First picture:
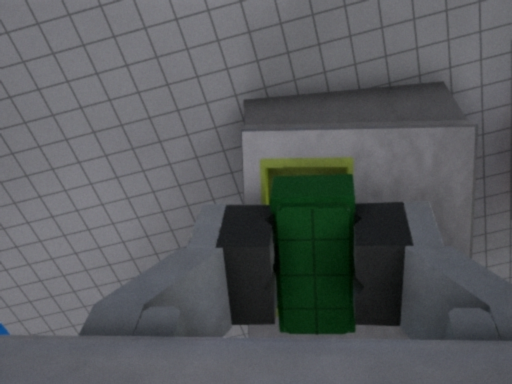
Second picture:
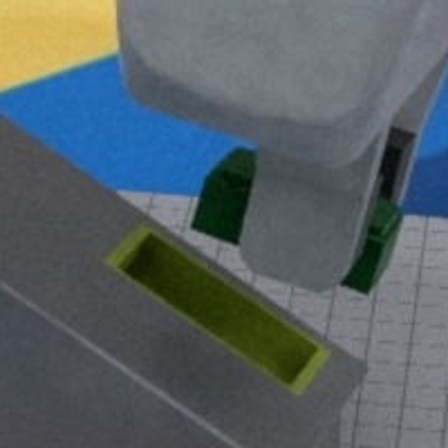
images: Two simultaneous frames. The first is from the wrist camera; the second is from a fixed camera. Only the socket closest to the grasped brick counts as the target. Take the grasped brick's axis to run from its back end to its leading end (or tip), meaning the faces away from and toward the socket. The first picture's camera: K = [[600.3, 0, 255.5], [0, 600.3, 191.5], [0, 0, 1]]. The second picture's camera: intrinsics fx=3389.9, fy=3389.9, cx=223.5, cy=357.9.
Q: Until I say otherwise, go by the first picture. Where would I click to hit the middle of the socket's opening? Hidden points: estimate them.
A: (307, 239)
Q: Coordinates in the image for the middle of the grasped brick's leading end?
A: (315, 243)
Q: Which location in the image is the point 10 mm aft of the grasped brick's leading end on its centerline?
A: (314, 270)
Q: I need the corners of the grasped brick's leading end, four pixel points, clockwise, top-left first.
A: (272, 175), (353, 173), (353, 304), (281, 304)
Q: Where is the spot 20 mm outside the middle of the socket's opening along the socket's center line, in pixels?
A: (306, 267)
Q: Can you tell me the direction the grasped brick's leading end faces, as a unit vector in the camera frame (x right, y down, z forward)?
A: [0.10, -0.45, 0.89]
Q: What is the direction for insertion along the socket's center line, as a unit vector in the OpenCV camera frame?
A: [0.10, -0.21, 0.97]
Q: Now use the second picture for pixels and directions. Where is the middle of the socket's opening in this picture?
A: (219, 308)
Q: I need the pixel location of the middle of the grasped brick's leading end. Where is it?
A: (289, 247)
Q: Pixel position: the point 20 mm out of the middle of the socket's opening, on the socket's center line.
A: (278, 217)
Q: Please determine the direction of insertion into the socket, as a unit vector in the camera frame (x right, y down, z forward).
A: [-0.49, 0.75, 0.44]
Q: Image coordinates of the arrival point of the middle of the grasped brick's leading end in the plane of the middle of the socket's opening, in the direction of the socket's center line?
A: (237, 326)
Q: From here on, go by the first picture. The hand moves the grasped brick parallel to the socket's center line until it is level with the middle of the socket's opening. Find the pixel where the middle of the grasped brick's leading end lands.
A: (315, 221)
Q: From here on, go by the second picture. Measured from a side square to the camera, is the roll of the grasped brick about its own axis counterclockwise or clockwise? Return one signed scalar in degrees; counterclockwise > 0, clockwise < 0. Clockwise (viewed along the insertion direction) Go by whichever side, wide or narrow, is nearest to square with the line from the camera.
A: -8.0
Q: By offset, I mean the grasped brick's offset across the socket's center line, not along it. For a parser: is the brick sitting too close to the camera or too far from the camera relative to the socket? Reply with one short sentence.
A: It is too close to the camera.
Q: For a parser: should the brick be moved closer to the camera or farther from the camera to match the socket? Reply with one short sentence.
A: It should be moved farther from the camera.
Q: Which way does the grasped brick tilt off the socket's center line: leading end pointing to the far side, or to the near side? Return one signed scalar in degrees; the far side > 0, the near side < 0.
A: -1.5
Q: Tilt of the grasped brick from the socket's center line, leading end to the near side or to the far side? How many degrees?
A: 1.5° to the near side
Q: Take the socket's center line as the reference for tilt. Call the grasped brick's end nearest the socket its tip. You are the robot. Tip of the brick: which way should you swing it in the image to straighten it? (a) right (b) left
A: b
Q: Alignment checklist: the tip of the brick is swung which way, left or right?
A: right
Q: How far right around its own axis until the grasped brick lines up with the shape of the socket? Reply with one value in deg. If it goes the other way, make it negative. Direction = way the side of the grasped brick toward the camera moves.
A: -1.1
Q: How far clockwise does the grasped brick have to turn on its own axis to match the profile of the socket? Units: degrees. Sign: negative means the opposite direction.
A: 1.1
